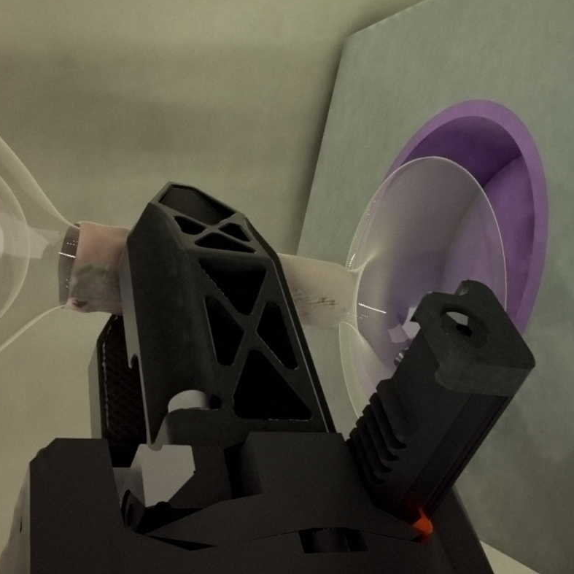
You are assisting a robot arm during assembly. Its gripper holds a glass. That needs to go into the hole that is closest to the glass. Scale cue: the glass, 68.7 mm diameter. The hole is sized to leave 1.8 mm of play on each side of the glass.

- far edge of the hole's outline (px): (364,246)
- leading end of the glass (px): (414,303)
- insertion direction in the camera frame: [0.87, 0.25, 0.42]
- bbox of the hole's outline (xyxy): [357, 116, 534, 413]
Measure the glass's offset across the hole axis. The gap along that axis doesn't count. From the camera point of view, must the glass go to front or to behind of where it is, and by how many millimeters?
To behind, 4.6 mm
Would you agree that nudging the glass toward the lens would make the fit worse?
Yes
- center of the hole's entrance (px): (432,260)
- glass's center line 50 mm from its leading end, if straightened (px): (212,255)
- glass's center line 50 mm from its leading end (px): (207,281)
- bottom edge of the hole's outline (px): (396,408)
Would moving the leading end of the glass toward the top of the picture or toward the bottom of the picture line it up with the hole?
up
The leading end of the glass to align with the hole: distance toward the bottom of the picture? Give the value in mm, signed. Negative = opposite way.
-10.9
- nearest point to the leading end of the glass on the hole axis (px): (416,256)
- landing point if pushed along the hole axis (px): (431,307)
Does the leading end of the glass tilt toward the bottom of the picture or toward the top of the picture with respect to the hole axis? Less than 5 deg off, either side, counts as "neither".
up
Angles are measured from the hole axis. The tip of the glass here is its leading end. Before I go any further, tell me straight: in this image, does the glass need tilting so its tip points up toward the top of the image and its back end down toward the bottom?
No
